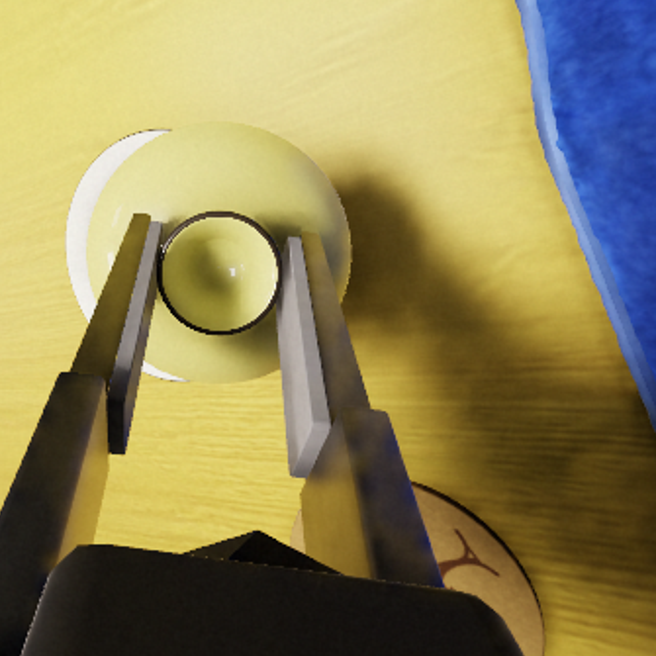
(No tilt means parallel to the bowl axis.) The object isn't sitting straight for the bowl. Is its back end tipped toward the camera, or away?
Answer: Toward
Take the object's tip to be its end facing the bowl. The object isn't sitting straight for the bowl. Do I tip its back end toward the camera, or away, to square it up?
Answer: Away
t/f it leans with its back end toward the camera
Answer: true
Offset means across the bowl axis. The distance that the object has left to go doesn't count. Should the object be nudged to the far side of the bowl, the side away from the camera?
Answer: Yes
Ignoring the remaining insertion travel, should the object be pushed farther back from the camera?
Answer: Yes.
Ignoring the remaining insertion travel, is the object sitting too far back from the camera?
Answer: No.
